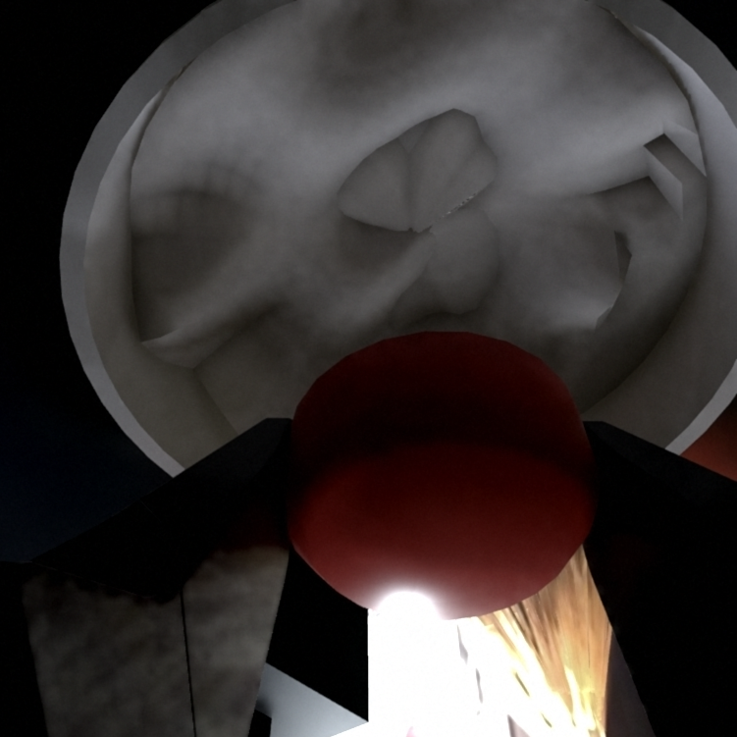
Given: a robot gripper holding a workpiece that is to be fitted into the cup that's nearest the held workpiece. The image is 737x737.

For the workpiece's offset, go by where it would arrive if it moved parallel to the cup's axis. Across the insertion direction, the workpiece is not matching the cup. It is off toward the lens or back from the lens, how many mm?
Back from the lens, 5 mm.
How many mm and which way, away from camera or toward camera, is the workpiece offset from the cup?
5 mm away from the camera.
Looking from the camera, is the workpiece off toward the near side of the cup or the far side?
Far side
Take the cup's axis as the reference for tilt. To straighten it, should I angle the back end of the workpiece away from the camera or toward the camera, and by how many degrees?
Away from the camera, 2 degrees
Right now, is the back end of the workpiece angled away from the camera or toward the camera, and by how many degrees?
Toward the camera, 2 degrees
